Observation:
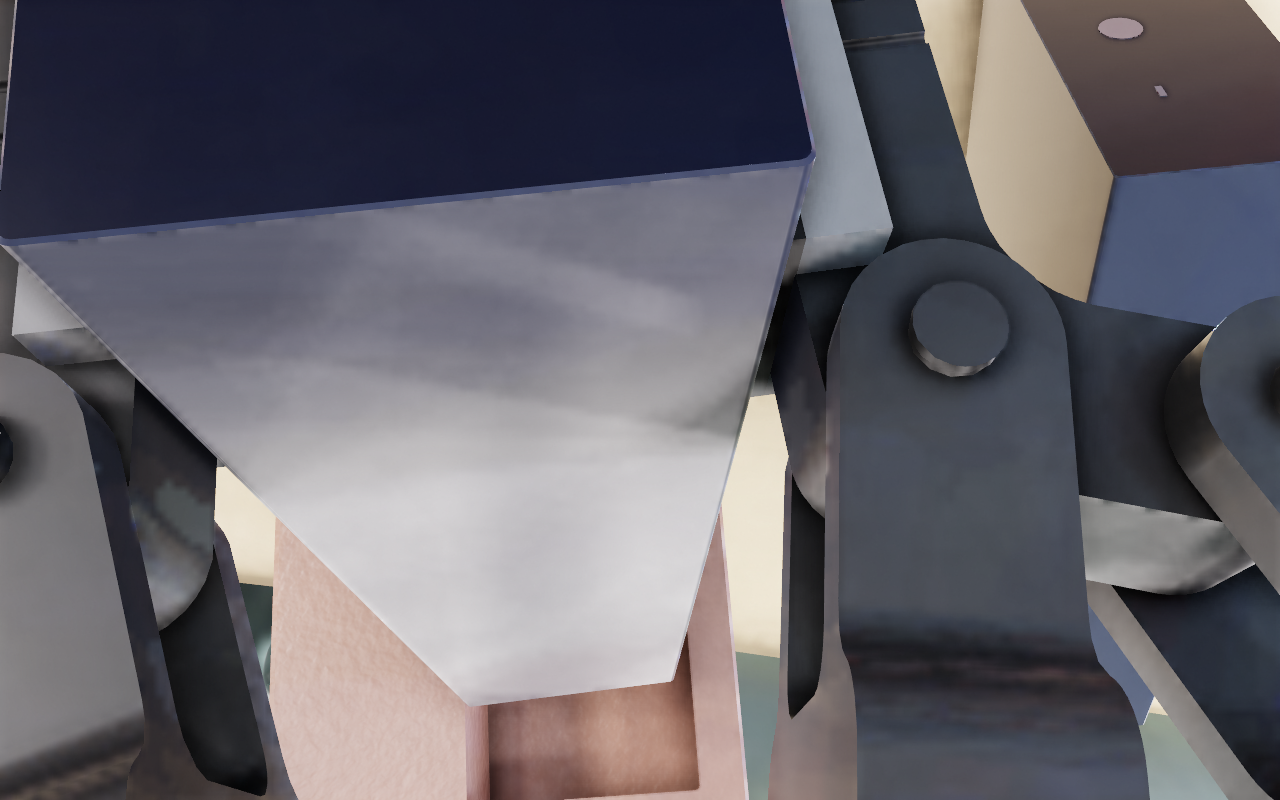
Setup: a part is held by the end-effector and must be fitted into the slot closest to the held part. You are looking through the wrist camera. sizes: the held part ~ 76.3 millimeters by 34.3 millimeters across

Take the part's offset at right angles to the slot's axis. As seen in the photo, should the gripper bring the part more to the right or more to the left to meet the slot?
It should bring it more to the right.

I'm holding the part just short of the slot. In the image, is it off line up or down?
up

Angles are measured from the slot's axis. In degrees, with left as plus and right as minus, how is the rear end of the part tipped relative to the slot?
-5°

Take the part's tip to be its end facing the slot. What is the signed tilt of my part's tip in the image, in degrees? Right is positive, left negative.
-5°

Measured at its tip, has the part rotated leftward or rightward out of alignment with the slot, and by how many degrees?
Leftward, 5°

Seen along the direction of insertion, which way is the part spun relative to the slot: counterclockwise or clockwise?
It's spun counterclockwise.

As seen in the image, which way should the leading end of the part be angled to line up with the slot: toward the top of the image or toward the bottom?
top

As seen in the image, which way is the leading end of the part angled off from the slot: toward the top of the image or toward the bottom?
bottom
